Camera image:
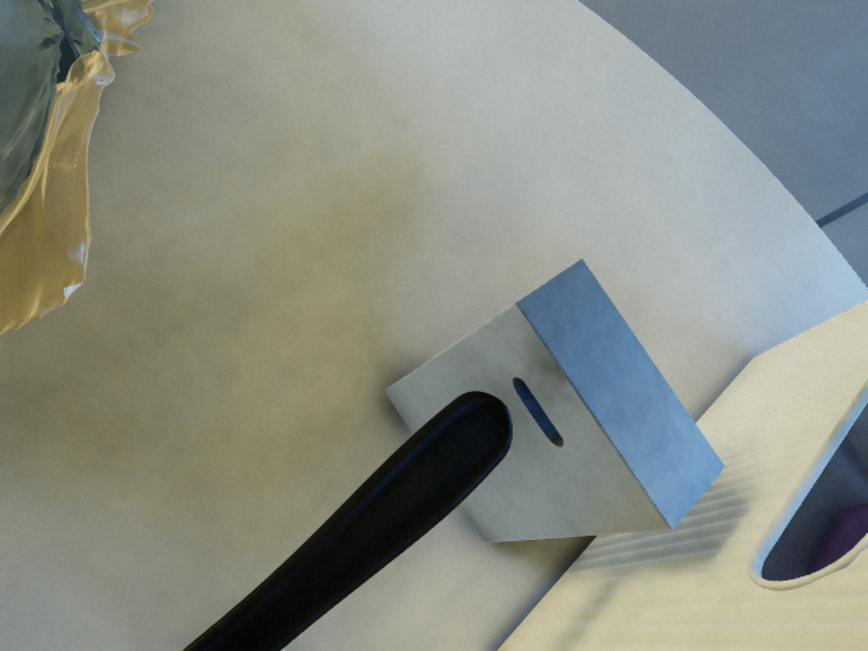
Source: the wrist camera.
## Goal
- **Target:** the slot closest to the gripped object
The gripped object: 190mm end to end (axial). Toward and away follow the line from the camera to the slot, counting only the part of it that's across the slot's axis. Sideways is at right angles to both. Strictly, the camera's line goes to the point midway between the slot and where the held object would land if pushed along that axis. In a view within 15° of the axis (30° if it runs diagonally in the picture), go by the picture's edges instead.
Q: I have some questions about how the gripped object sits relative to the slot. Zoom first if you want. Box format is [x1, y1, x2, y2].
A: [340, 260, 720, 640]
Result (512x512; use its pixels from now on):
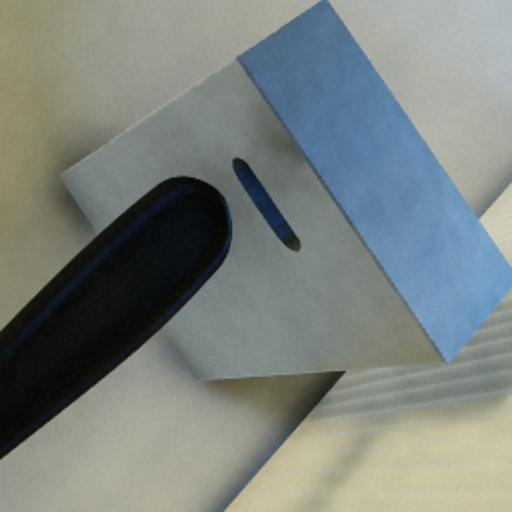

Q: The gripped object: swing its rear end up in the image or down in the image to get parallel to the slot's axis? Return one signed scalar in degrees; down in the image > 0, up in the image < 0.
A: -3.4

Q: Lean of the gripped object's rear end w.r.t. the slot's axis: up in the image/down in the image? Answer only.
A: down

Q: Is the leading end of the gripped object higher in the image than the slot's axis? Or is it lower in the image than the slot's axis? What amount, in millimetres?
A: 6.9 mm higher

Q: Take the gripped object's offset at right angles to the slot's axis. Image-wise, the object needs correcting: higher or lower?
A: Lower
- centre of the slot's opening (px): [265, 205]
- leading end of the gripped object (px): [219, 196]
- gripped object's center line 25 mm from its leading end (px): [131, 277]
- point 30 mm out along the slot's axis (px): [158, 294]
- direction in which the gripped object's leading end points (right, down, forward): [0.68, -0.51, 0.52]
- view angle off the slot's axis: 55.3°
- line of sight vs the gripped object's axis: 58.4°
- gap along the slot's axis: 7.1 mm
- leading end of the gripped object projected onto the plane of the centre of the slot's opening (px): [243, 177]
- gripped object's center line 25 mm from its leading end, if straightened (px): [126, 269]
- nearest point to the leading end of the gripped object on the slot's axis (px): [241, 224]
